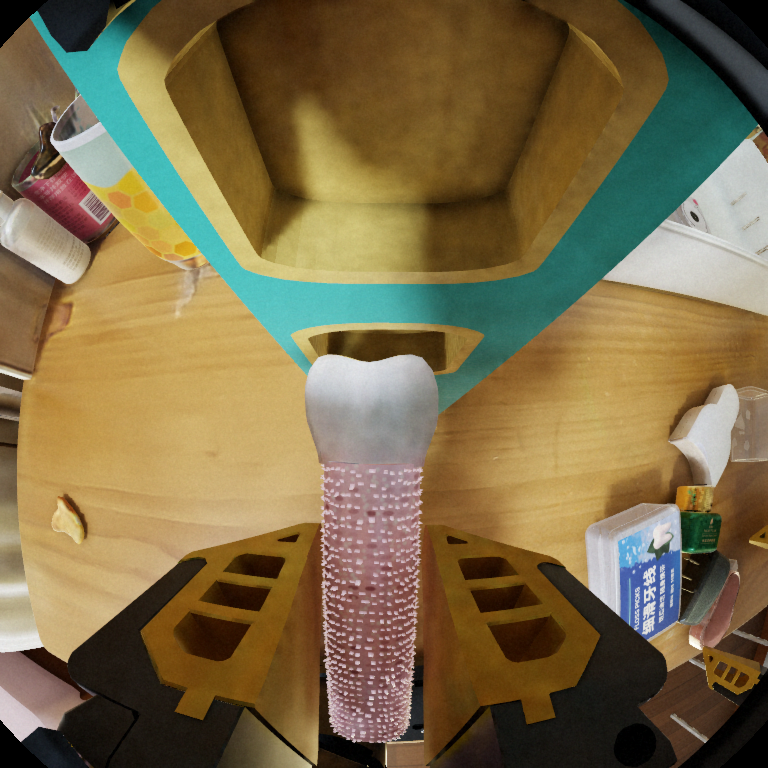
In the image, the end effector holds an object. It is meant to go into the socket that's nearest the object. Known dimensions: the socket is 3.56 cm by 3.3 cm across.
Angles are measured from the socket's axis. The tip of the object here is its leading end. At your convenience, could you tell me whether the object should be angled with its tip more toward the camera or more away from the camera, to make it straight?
Away
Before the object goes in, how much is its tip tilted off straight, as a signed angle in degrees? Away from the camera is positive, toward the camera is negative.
-5°
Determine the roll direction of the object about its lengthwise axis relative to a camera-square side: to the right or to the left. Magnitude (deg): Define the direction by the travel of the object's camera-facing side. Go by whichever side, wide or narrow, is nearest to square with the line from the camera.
6° left
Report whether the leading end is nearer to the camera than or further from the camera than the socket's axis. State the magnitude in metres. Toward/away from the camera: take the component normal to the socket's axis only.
0.003 m further
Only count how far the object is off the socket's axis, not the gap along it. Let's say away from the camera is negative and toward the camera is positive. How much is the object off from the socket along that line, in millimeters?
-3 mm
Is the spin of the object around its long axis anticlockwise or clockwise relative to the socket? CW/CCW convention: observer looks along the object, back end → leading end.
anticlockwise
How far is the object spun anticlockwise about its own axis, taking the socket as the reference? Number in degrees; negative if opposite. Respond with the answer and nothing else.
4
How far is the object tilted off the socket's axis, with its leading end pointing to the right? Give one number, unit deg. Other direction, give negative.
1
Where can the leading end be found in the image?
(375, 365)
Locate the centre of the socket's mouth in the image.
(387, 356)
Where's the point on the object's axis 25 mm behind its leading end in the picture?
(373, 468)
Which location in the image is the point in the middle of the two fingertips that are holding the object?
(373, 535)
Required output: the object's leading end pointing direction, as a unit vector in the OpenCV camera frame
[0.02, -0.99, 0.12]
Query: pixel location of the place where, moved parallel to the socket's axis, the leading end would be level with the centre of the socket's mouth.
(375, 359)
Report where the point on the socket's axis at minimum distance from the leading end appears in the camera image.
(387, 362)
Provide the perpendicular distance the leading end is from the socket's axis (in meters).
0.004
